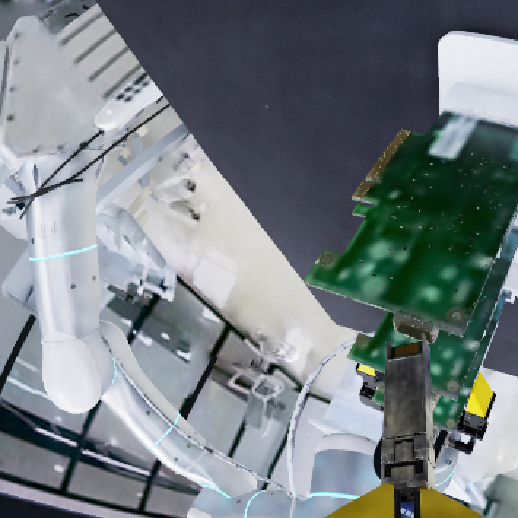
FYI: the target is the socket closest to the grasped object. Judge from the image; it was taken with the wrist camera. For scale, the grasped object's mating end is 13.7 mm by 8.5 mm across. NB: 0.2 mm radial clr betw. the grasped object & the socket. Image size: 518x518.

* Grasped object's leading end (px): (408, 342)
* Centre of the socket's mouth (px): (413, 331)
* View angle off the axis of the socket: 68 degrees
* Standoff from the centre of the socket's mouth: 4.3 mm
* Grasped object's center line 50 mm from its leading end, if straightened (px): (347, 474)
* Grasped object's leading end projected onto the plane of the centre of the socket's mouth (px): (413, 332)
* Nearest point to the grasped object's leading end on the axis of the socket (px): (408, 342)

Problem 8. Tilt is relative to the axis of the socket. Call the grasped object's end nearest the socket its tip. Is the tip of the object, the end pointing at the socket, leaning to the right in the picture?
No

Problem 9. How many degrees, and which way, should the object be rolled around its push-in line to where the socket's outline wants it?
15° clockwise.

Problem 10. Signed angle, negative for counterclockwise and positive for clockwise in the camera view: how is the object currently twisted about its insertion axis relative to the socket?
-15°

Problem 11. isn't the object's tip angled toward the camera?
no

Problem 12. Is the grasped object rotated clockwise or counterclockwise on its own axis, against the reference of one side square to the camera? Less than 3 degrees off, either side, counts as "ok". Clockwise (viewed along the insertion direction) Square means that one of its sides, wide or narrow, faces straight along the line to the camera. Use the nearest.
Counterclockwise
